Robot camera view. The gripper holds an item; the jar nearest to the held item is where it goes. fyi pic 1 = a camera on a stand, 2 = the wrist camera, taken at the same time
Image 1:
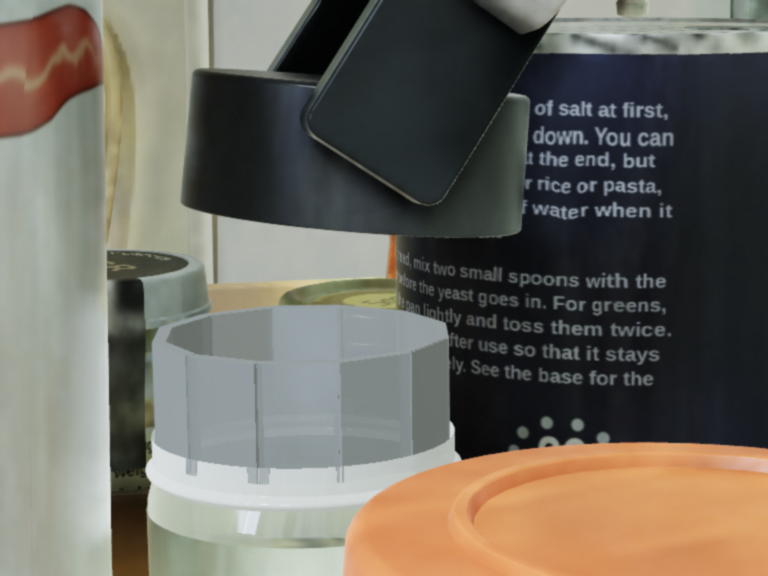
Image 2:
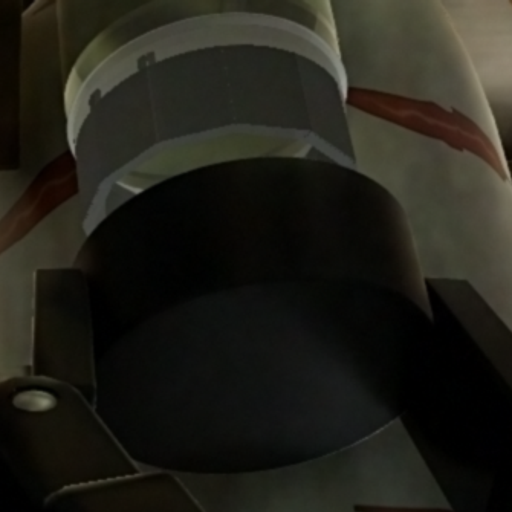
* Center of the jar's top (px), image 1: (300, 330)
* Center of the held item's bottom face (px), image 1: (350, 217)
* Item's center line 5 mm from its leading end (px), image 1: (353, 183)
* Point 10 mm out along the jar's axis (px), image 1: (299, 263)
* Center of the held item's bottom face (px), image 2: (237, 276)
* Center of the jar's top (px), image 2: (222, 216)
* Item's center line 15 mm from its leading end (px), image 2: (251, 360)
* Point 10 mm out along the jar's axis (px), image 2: (230, 269)
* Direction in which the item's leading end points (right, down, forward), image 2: [-0.03, -0.82, 0.57]
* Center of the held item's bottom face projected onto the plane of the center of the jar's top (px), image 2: (222, 186)
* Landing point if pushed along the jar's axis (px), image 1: (351, 326)
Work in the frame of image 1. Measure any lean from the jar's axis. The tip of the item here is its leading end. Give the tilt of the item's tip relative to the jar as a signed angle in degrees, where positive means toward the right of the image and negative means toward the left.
-5°
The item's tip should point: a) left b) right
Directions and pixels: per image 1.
b
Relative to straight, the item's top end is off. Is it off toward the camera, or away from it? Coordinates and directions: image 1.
away
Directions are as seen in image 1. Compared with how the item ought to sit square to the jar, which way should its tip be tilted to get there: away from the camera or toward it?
Away from the camera
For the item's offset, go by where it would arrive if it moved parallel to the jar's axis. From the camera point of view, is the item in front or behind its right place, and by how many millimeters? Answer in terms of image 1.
Behind, 2.6 mm
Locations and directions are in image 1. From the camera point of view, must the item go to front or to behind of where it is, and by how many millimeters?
To front, 2.6 mm
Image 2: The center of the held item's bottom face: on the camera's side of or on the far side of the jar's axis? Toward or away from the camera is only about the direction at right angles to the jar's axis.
Camera's side
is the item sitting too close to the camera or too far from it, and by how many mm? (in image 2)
too close to the camera, 7.9 mm
